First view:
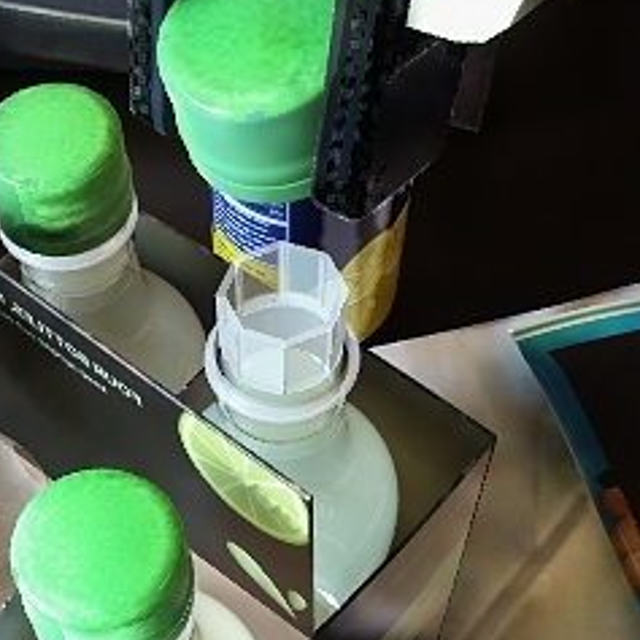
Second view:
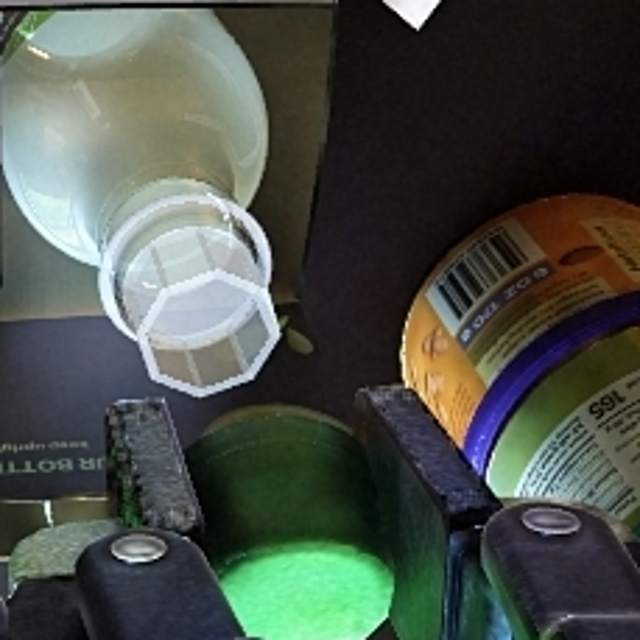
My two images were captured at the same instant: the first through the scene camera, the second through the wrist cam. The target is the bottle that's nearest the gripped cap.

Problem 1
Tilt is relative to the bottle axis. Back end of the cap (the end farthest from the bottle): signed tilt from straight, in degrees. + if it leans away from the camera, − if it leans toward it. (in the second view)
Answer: 11°

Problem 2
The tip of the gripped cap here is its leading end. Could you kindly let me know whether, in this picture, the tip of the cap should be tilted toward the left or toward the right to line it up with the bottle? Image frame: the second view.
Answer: The tip should be tilted toward the left.

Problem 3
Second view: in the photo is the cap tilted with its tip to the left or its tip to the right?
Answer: right

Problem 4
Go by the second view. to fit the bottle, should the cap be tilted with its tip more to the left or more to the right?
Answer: left
